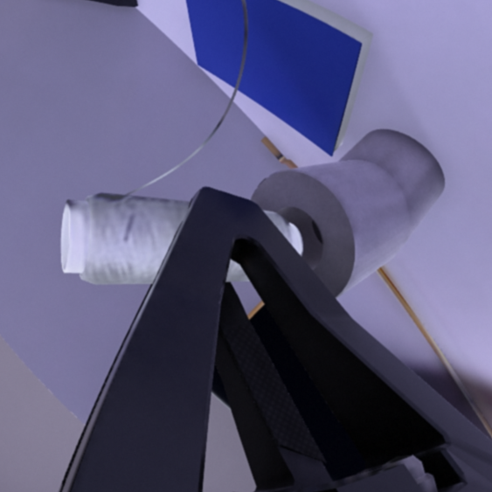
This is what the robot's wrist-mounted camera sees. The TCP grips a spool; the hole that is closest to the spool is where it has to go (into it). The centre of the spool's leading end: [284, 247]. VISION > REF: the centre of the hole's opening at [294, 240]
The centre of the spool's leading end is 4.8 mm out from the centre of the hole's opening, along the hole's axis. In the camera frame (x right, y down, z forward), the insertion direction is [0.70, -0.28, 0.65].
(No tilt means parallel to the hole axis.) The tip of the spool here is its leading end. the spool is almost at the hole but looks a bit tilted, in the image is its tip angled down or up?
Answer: its tip is angled down.
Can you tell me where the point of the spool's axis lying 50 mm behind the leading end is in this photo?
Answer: [101, 238]
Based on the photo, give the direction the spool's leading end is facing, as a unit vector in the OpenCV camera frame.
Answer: [0.78, 0.03, 0.62]
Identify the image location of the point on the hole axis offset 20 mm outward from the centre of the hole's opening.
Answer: [243, 261]
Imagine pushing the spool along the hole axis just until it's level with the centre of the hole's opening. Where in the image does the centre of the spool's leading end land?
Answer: [295, 243]
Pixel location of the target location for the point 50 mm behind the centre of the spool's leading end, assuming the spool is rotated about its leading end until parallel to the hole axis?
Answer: [117, 316]
